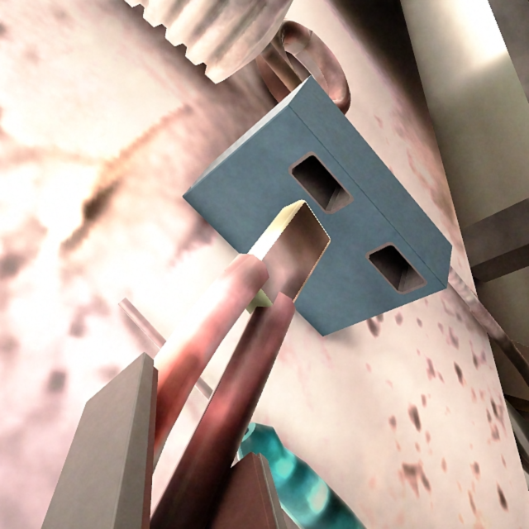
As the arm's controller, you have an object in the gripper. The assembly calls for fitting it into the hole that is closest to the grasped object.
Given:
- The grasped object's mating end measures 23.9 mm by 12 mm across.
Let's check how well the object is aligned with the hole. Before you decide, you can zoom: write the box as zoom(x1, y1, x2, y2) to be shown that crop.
zoom(150, 100, 400, 350)
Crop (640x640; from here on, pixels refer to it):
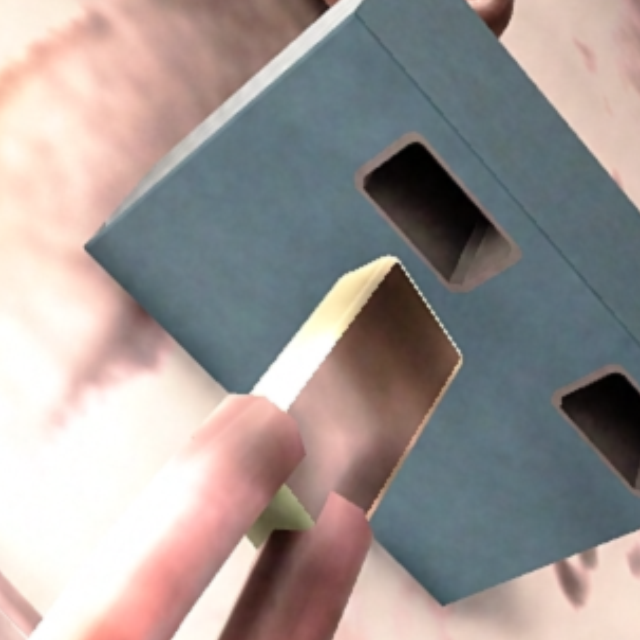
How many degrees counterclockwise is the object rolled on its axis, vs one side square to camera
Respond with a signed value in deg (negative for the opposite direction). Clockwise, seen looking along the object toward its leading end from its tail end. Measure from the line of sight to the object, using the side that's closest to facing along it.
-31.1
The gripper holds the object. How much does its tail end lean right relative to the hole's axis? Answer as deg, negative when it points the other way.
-1.3
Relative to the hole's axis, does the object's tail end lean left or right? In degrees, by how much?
left, 1.3°
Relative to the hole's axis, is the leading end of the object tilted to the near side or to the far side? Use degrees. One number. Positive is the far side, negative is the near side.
-1.9
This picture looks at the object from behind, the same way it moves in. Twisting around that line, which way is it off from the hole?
Clockwise.
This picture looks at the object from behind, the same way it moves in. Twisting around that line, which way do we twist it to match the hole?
Counterclockwise.
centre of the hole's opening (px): (436, 216)
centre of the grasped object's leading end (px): (402, 310)
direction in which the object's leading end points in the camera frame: [0.37, -0.64, 0.68]
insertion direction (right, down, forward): [0.34, -0.63, 0.70]
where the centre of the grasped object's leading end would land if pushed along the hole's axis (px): (446, 221)
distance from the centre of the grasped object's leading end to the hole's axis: 2.0 mm
